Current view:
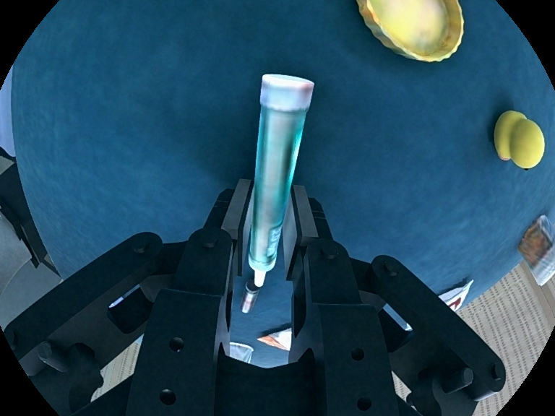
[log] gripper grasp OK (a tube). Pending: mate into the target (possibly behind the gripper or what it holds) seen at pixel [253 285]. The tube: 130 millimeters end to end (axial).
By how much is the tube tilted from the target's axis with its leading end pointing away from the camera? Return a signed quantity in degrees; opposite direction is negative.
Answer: 6

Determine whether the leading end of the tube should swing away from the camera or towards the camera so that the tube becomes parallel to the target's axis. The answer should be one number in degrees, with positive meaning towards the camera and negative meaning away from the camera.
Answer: 6

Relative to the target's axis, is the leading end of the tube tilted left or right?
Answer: right
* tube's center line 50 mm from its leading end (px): (264, 241)
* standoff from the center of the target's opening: 5.5 mm
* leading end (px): (258, 282)
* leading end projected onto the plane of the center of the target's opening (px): (257, 286)
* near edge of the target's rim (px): (251, 290)
